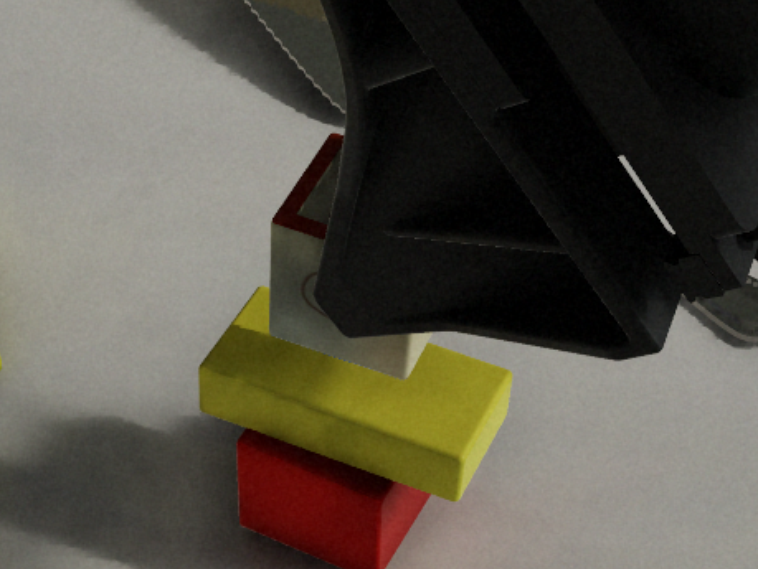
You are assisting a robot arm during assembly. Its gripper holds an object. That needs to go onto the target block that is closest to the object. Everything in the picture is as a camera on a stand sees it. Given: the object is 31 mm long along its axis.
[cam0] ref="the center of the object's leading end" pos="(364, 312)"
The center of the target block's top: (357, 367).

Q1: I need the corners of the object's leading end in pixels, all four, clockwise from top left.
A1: (325, 244), (458, 287), (406, 384), (266, 337)

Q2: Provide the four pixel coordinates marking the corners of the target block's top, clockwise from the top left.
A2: (259, 280), (514, 368), (463, 461), (197, 366)

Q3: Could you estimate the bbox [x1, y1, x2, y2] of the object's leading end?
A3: [266, 244, 458, 384]

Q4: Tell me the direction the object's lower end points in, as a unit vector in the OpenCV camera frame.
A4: [-0.10, 0.69, 0.72]

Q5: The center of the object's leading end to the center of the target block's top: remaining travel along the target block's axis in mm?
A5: 19.1 mm

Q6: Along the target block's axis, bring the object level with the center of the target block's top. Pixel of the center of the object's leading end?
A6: (360, 377)

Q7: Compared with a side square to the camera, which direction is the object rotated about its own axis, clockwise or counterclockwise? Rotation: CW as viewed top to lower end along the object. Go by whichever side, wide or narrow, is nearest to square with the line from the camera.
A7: Clockwise

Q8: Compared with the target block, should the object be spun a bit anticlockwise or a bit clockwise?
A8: clockwise

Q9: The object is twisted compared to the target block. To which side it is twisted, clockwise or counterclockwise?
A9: Counterclockwise

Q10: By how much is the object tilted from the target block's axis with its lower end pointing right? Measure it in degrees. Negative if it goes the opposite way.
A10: -1

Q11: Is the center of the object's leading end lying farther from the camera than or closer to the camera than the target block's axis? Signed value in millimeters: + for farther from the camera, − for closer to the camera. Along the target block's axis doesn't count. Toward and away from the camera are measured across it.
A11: -2.7

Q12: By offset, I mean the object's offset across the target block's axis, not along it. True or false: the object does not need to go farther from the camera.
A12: False

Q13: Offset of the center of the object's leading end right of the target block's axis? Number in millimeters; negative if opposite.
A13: 0.7

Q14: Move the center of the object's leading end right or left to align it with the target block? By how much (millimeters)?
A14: Left, 0.7 mm
